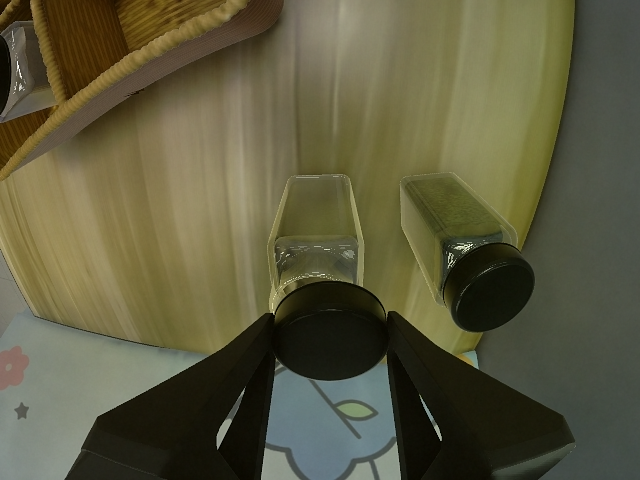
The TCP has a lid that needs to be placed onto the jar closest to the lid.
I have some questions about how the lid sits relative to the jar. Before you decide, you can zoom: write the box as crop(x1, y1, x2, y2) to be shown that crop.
crop(170, 190, 420, 440)
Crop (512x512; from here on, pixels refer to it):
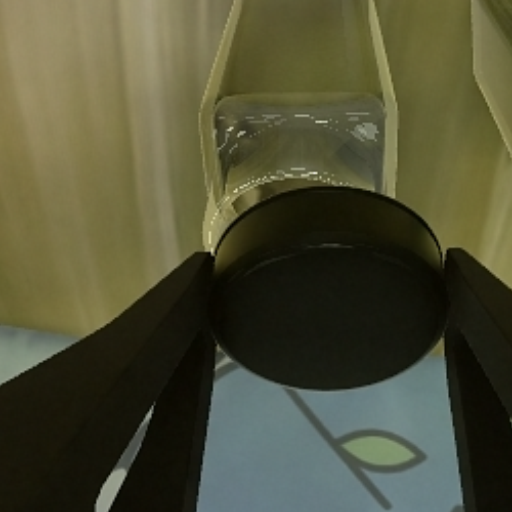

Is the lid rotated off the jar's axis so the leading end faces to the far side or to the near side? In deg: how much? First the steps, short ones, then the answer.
If it were straight, the lid would be seen about 47° from end-on
It's seen about 46° from end-on
Its back end leans 47 - 46 = 1° to the near side, so its leading end points to the far side
Answer: far side, 1 degree

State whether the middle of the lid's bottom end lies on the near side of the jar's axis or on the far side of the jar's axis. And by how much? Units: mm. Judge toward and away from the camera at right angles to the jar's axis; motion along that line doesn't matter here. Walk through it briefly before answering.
Leading end at (327, 274), jar at (298, 245)
Gap along the axis ≈ 6.1 mm
Pushed straight on, it lands at (327, 252)
Its miss has a component of 7.4 px to the far side
Scale that way ≈ 3.64 px/mm
Offset = 7.4 / 3.64 = 2.0 mm
Answer: far side, 2.0 mm
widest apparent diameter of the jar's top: 194 px
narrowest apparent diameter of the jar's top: 139 px
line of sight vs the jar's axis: 44 degrees
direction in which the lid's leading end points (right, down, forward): [0.01, -0.50, 0.87]
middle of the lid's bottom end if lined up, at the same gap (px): (297, 267)
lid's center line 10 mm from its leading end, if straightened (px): (328, 315)
